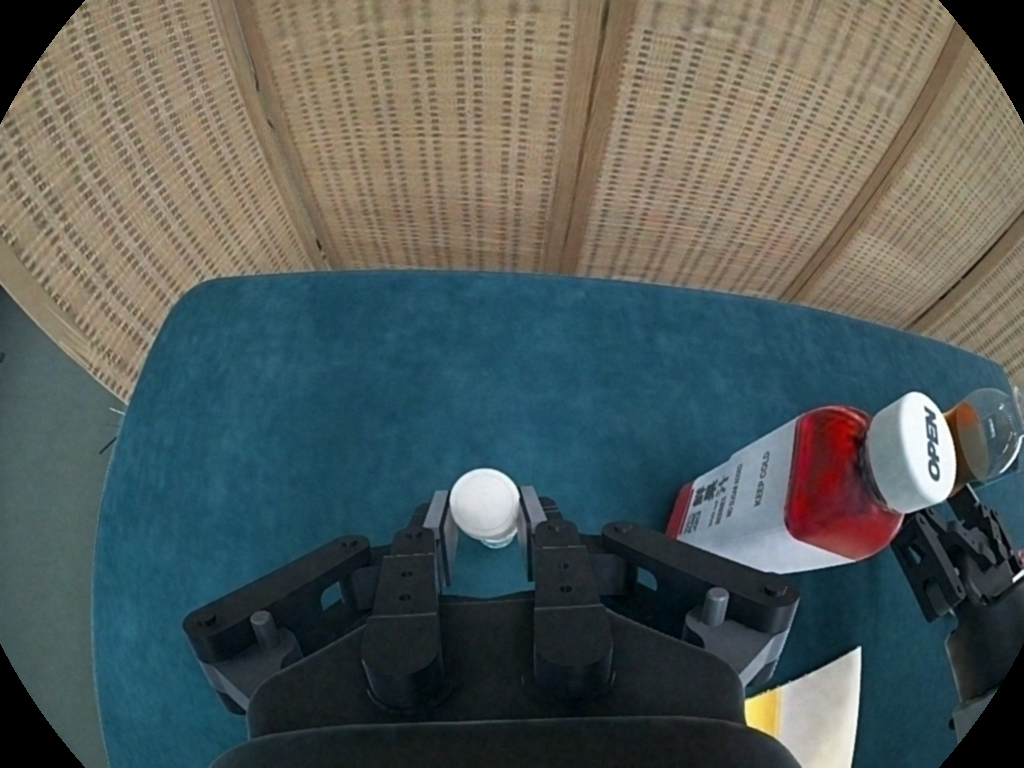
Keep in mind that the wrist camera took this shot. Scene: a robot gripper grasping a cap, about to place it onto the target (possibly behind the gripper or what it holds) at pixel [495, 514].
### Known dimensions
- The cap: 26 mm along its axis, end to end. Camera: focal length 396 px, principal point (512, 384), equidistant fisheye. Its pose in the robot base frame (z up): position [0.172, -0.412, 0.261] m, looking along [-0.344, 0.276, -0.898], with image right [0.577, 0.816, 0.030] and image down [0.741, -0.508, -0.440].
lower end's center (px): (485, 510)
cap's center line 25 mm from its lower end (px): (484, 502)
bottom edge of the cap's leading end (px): (484, 540)
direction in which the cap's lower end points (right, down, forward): [-0.06, 0.42, 0.91]
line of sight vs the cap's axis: 7°

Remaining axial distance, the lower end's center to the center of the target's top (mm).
Hard to tell when looking along the axis: about 8 to 27 mm. A side view would settle it.
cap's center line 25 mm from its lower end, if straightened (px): (482, 501)
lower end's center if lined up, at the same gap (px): (494, 510)
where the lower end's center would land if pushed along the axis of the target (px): (486, 514)

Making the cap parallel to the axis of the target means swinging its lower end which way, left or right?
right

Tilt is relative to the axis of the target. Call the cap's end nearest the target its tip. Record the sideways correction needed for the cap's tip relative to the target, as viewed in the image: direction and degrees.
Right, 2°

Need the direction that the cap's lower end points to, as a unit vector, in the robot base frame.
[-0.03, -0.01, -1.00]

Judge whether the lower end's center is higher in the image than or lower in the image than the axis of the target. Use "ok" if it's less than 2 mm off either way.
ok

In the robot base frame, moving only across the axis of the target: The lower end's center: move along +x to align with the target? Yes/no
yes

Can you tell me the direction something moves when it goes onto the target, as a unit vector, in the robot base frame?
[0.00, 0.00, -1.00]

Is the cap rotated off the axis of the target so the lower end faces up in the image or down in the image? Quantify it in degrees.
up, 1°

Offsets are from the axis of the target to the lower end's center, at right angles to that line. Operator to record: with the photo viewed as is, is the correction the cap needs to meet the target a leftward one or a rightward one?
Rightward

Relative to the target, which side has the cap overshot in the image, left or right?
Left
